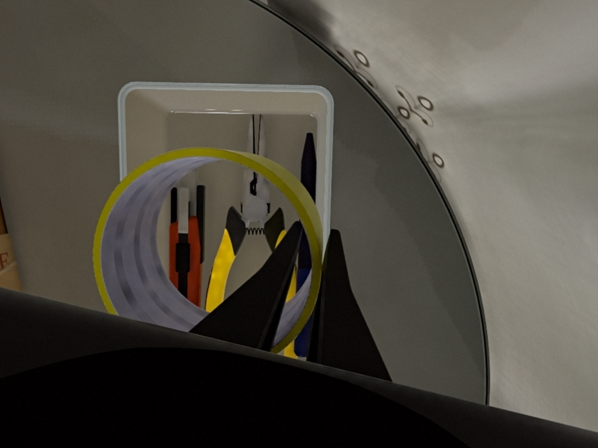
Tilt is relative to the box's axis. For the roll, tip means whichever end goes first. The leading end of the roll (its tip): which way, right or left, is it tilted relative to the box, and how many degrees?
Right, 5°
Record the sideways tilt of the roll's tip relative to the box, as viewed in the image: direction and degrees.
Right, 5°
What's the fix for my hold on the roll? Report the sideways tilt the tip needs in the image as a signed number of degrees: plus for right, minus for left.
-5°
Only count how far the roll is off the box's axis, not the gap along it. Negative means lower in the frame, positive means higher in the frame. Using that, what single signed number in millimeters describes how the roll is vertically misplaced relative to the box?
+9.8 mm
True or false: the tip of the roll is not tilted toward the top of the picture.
False
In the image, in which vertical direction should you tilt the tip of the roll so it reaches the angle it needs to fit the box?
Down
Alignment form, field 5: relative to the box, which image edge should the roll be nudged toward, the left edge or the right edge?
Left edge
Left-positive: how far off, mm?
-7.1 mm
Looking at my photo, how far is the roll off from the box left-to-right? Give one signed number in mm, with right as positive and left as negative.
+7.1 mm
